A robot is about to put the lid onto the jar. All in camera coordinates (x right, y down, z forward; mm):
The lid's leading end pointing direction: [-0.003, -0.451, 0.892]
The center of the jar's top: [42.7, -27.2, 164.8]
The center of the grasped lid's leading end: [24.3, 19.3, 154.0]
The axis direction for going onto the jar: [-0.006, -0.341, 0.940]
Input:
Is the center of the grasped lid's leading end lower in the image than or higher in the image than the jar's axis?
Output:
lower
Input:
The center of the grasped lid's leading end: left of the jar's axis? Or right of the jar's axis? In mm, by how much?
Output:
18 mm left
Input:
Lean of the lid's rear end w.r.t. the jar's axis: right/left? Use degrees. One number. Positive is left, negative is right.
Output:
0
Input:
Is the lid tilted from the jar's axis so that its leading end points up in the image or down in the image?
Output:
up
